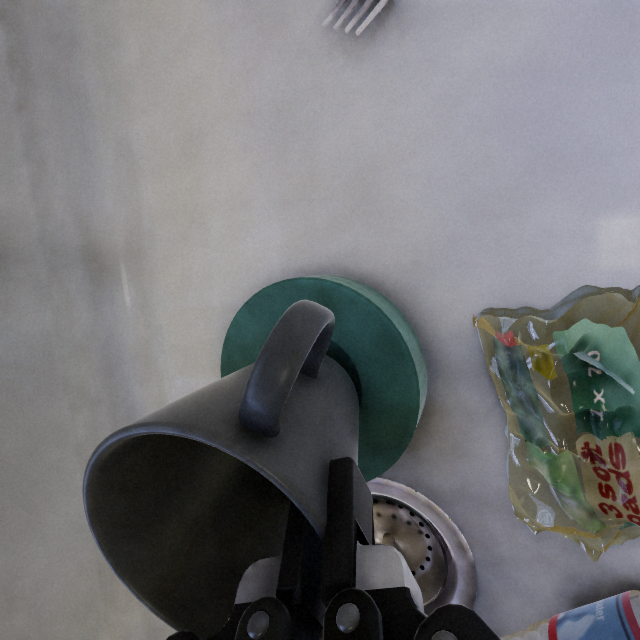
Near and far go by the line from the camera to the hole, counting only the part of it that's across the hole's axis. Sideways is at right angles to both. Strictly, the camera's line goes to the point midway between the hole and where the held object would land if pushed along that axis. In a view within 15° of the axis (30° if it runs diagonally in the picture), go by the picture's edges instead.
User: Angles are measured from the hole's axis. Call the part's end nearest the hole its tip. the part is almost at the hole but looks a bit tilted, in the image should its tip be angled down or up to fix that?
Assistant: its tip should be angled down.
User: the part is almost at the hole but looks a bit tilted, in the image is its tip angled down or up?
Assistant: its tip is angled up.
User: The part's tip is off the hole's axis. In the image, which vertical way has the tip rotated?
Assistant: Up
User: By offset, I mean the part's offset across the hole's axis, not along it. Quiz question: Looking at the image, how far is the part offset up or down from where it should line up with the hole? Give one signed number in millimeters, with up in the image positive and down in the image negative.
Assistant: -3.6 mm
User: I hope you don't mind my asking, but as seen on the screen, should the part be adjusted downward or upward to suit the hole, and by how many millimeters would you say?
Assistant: Upward, 3.6 mm
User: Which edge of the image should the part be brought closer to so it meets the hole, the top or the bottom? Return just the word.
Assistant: top
